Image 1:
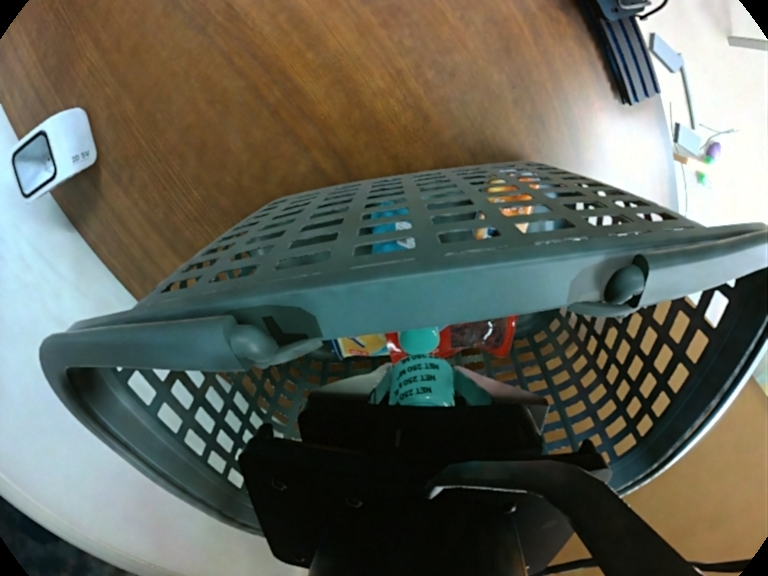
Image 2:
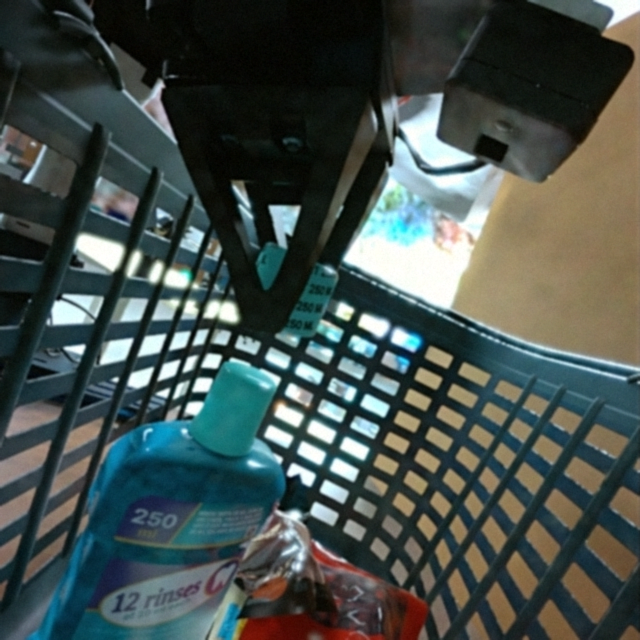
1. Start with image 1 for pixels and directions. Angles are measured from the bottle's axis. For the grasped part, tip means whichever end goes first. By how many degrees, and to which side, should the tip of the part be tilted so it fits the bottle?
5° to the left

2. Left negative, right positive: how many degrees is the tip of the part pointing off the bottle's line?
5°
